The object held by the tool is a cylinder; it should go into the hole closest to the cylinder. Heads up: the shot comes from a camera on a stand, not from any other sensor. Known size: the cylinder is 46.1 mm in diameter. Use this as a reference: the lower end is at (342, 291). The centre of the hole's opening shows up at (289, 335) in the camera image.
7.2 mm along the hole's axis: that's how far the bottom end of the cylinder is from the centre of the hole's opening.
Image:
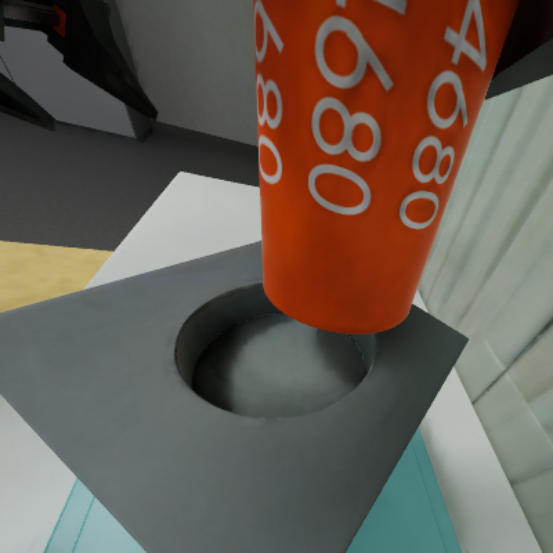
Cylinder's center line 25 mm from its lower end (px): (355, 212)
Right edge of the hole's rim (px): (375, 342)
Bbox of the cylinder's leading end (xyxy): [264, 259, 409, 335]
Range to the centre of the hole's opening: 8.2 cm
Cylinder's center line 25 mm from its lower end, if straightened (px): (355, 216)
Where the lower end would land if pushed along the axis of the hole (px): (339, 307)

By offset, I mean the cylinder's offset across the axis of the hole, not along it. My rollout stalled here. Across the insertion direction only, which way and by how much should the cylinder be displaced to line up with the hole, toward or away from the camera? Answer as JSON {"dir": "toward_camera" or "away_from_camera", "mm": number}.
{"dir": "toward_camera", "mm": 15}

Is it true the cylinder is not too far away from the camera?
No

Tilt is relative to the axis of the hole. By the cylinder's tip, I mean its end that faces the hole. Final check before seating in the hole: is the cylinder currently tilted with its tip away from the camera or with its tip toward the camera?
It is tilted with its tip 8° toward the camera.

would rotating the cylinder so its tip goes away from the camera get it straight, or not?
yes
